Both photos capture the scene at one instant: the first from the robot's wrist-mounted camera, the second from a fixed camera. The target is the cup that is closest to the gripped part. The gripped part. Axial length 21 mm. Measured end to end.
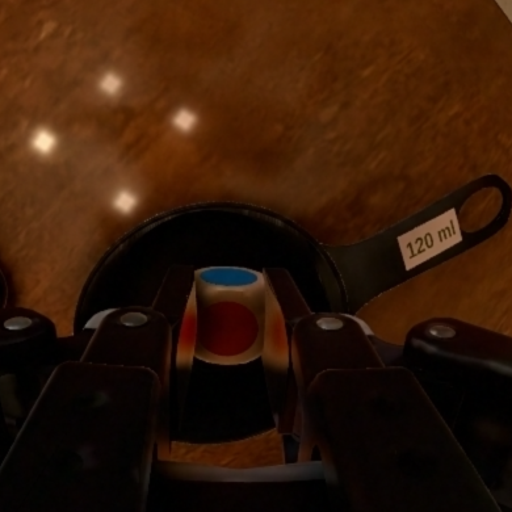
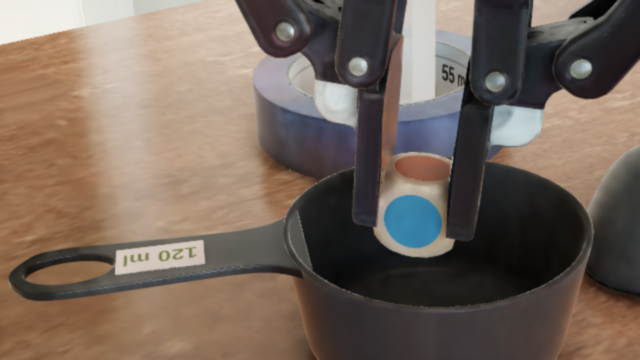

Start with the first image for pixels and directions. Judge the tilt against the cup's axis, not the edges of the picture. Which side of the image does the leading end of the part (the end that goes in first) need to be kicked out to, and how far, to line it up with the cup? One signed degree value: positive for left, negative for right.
6°
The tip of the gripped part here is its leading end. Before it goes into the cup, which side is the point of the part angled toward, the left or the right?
It's angled toward the right.
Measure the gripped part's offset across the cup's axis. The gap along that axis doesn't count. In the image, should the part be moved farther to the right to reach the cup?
No
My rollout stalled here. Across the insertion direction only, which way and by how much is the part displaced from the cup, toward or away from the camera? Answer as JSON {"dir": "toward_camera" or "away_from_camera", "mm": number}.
{"dir": "toward_camera", "mm": 12.4}
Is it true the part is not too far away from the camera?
Yes
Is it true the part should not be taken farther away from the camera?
No
